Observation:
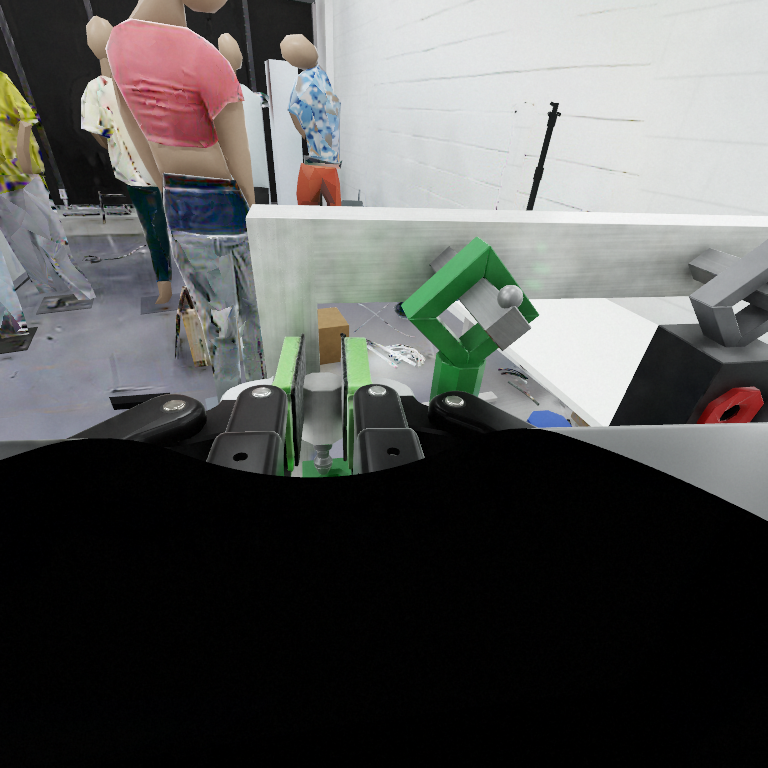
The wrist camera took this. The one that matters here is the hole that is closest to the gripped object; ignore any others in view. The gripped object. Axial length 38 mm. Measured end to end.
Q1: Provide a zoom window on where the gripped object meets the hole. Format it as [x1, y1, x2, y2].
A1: [260, 400, 380, 520]
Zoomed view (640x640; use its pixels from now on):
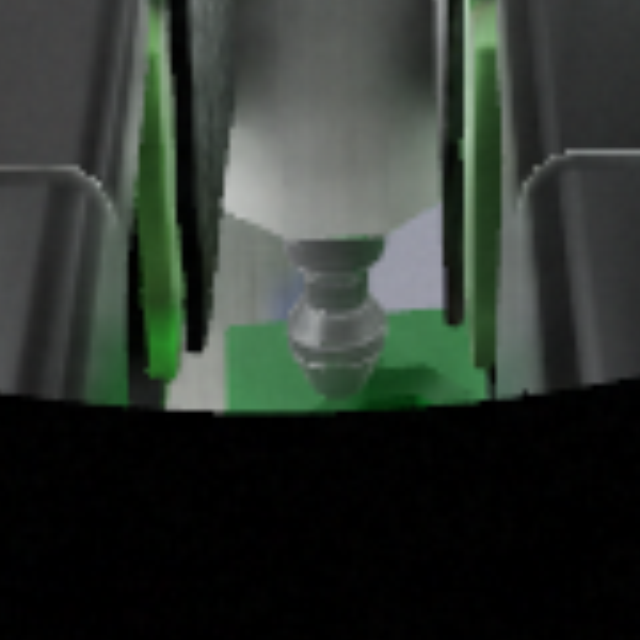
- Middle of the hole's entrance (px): (397, 429)
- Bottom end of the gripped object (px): (338, 385)
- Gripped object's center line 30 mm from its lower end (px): (331, 8)
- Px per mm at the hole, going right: 14.1
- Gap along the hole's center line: 2.8 mm
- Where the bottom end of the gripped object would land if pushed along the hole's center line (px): (339, 413)
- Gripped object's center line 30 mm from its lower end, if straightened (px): (321, 55)

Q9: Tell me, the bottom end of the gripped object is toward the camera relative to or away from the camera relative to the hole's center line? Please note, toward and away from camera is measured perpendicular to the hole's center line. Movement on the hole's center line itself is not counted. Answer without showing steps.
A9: Away

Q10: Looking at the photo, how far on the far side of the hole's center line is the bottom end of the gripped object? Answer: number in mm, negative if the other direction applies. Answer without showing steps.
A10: 1.9

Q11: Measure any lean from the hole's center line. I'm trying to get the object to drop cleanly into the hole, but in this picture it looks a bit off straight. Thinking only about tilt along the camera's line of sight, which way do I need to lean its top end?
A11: Toward the camera

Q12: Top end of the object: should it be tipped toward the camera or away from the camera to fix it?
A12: toward

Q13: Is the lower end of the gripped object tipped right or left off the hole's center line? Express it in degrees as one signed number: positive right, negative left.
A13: -1
